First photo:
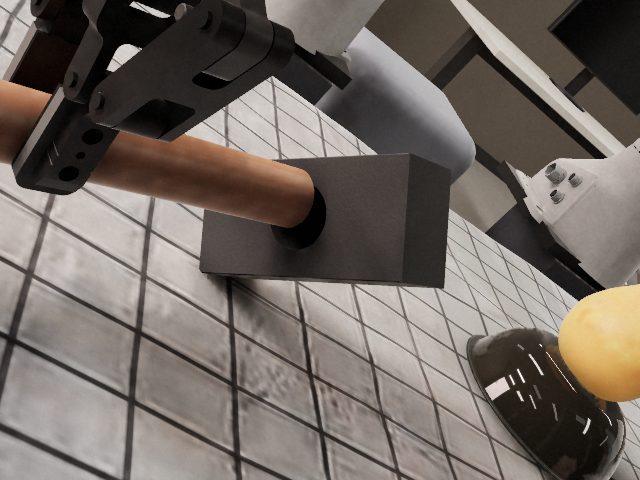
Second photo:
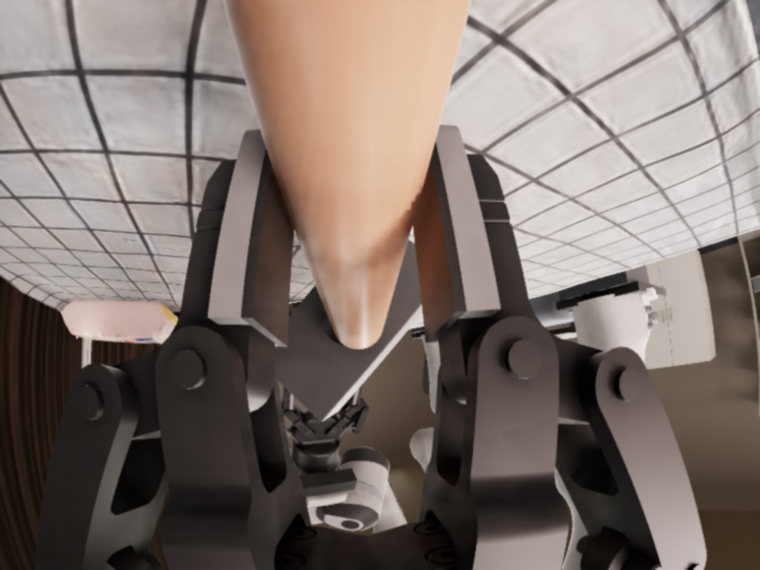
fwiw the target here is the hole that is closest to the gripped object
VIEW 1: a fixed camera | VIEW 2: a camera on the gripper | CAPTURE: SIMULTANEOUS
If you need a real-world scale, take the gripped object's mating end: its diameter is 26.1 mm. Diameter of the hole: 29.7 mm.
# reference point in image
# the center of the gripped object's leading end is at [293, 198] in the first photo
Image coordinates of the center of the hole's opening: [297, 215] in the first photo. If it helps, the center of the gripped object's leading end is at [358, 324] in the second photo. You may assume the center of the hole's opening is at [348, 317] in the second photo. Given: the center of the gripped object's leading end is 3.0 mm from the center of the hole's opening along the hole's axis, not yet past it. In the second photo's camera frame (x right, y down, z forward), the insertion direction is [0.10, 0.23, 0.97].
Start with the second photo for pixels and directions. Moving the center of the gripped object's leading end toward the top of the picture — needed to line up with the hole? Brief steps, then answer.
Leading end at [358, 324], hole at [348, 317]
Gap along the axis ≈ 3.0 mm
Pushed straight in, it lands at [359, 325]
Its miss has a component of 7.7 px toward the bottom of the picture
Scale that way ≈ 1.86 px/mm
Offset = 7.7 / 1.86 = 4.1 mm
Final answer: yes
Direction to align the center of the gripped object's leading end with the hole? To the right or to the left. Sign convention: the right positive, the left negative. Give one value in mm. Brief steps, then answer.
Leading end at [358, 324], hole at [348, 317]
Gap along the axis ≈ 3.0 mm
Pushed straight in, it lands at [359, 325]
Its miss has a component of 10.7 px to the right
Scale that way ≈ 1.85 px/mm
Offset = 10.7 / 1.85 = 5.8 mm
Final answer: -5.8
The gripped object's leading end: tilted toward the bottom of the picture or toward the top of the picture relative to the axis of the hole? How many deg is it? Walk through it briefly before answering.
Leading end at [358, 324]
50 mm back along its center line: [357, 296]
If it were straight, that would be at [336, 310]
The difference has a component of 14.1 px toward the top of the picture
At about 2.61 px/mm, that's 14.1 / 2.61 = 5.4 mm
Its rear end leans asin(5.4 / 50) = 6° that way, so its leading end points toward the bottom of the picture
Final answer: 6° down
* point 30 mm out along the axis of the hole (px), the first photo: [255, 205]
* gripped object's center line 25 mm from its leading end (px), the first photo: [250, 186]
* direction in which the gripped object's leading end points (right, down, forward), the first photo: [0.69, 0.16, 0.71]
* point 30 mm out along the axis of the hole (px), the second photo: [335, 309]
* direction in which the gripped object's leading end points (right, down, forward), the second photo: [-0.05, 0.33, 0.94]
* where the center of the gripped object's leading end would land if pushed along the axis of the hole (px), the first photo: [297, 199]
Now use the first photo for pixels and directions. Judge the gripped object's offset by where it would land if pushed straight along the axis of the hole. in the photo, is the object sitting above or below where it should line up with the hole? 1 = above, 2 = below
1
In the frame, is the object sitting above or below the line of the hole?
Above
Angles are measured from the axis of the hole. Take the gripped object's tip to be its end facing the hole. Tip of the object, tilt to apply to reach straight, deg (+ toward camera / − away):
-11°
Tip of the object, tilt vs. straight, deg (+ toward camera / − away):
11°
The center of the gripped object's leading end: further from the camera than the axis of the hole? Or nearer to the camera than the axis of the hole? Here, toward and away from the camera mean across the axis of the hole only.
further
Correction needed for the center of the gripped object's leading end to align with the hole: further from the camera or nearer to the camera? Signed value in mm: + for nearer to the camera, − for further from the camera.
2.0
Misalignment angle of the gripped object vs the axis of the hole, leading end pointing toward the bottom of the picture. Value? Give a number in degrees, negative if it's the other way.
1
